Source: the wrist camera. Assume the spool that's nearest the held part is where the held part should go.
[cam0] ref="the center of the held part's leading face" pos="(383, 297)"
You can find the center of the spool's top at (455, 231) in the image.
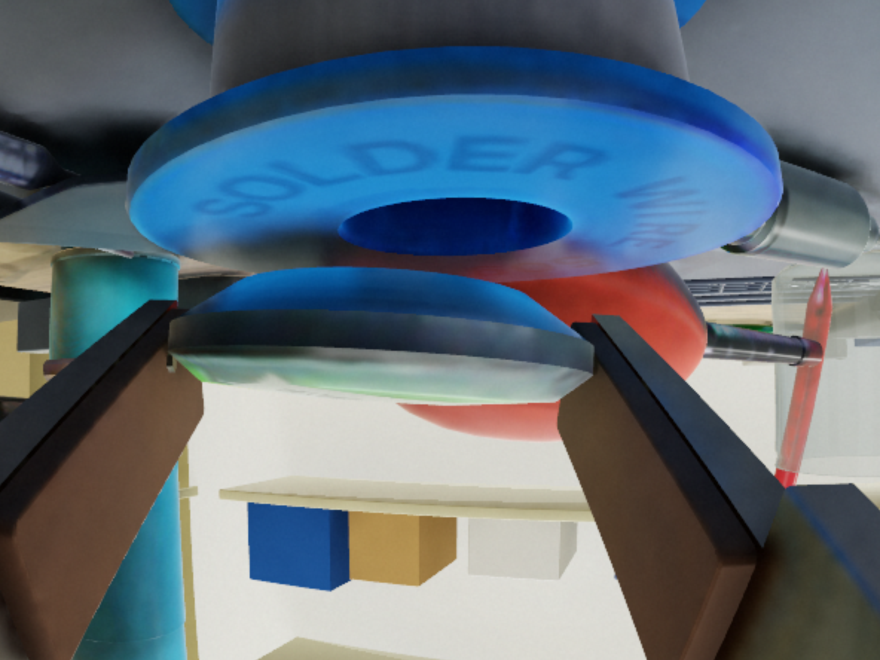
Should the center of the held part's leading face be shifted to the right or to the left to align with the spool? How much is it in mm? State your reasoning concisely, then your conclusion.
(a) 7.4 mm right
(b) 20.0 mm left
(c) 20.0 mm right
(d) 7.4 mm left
Leading end at (383, 297), spool at (455, 231)
Gap along the axis ≈ 3.0 mm
Pushed straight on, it lands at (383, 272)
Its miss has a component of 71.9 px to the left
Scale that way ≈ 9.74 px/mm
Offset = 71.9 / 9.74 = 7.4 mm
=> a
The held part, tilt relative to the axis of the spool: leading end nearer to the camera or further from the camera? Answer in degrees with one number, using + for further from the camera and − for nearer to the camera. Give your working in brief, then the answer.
If it were straight, the held part would be seen about 81° from end-on
It's seen about 81° from end-on
Its back end leans 81 - 81 = 0°
=> 0
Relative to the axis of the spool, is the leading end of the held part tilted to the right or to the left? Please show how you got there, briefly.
Leading end at (383, 297)
10 mm back along its center line: (379, 383)
If it were straight, that would be at (385, 383)
The difference has a component of 5.9 px to the left
At about 8.68 px/mm, that's 5.9 / 8.68 = 0.7 mm
Its back end leans asin(0.7 / 10) = 4° that way, so its leading end points to the right
=> right
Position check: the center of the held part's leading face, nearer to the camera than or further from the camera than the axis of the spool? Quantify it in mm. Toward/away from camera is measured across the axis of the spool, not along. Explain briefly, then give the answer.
Leading end at (383, 297), spool at (455, 231)
Gap along the axis ≈ 3.0 mm
Pushed straight on, it lands at (383, 272)
Its miss has a component of 38.6 px further from the camera
Scale that way ≈ 2.05 px/mm
Offset = 38.6 / 2.05 = 18.8 mm
=> 18.8 mm further
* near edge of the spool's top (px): (487, 88)
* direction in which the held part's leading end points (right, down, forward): [0.06, -1.00, 0.04]
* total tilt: 4 deg
